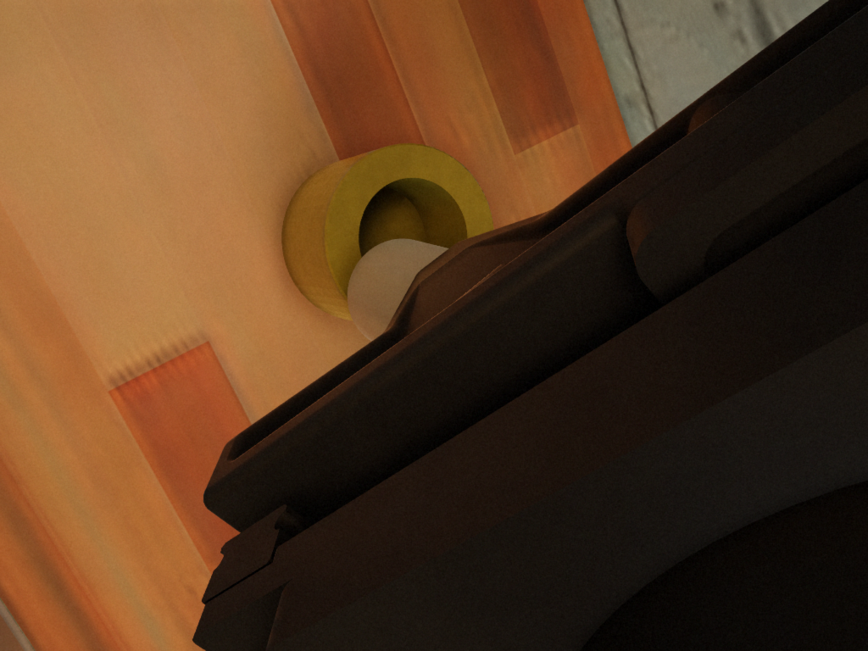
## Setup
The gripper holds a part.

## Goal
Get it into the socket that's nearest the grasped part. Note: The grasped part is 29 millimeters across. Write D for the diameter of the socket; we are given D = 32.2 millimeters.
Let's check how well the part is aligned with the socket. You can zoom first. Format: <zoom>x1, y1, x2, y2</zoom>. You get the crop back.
<zoom>130, 90, 570, 530</zoom>
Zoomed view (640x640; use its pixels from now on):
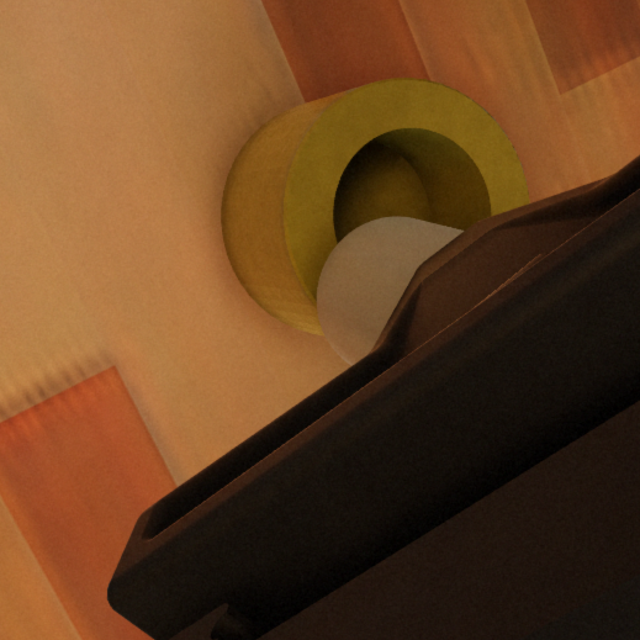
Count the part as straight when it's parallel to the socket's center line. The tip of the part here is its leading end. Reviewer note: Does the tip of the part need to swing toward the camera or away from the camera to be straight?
The tip needs to swing 6.4° toward the camera.
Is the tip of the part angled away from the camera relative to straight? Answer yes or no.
yes
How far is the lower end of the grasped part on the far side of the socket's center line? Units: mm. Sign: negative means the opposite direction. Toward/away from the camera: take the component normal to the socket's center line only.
-5
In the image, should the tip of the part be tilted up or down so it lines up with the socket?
down
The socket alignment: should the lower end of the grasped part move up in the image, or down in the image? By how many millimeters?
up, 15 mm
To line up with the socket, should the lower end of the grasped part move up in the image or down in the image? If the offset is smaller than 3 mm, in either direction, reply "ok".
up
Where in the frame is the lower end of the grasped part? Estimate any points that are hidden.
(394, 297)
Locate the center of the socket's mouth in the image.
(414, 216)
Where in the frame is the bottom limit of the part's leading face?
(389, 376)
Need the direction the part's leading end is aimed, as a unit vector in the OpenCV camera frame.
[-0.34, -0.18, 0.92]
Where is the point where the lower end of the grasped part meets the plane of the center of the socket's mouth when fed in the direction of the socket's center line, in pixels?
(385, 296)
